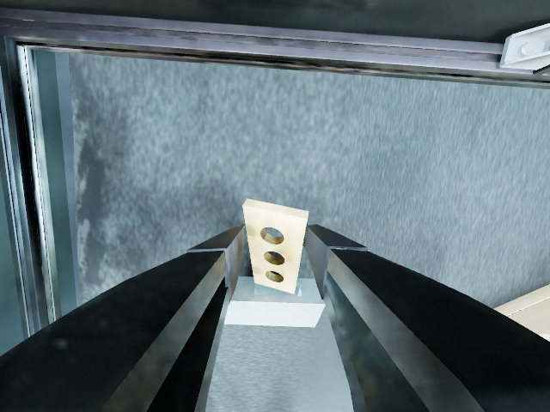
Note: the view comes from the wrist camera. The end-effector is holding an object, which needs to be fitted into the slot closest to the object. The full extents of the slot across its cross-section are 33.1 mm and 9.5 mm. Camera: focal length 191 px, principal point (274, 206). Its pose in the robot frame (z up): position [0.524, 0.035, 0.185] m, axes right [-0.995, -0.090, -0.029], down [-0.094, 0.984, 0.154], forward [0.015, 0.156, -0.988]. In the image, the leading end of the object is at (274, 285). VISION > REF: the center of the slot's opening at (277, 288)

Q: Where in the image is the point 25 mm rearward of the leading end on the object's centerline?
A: (275, 264)
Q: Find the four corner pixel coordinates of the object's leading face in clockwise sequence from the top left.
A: (257, 276), (295, 286), (294, 294), (254, 283)
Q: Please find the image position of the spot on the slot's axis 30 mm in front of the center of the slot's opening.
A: (278, 266)
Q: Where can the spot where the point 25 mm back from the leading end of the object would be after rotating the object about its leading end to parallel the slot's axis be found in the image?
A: (275, 266)
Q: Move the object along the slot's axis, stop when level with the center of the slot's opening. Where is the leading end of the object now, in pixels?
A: (274, 288)
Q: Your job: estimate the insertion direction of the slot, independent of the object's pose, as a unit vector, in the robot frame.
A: [-0.05, 0.83, -0.55]
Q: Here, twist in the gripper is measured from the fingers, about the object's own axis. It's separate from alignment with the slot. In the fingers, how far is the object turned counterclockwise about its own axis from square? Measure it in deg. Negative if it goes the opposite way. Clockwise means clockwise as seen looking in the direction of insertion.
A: -16
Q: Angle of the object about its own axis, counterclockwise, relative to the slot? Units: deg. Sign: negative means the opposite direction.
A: -14
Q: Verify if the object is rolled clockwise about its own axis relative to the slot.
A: yes
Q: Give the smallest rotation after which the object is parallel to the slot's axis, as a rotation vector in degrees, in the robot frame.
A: [-2, 0, 0]
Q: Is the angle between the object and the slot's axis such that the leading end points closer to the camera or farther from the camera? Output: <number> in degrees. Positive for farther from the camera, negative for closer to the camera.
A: -2
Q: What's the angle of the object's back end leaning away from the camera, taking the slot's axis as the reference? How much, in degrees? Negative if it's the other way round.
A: 2
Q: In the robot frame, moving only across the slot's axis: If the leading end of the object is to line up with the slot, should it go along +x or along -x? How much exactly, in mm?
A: 2 mm -x
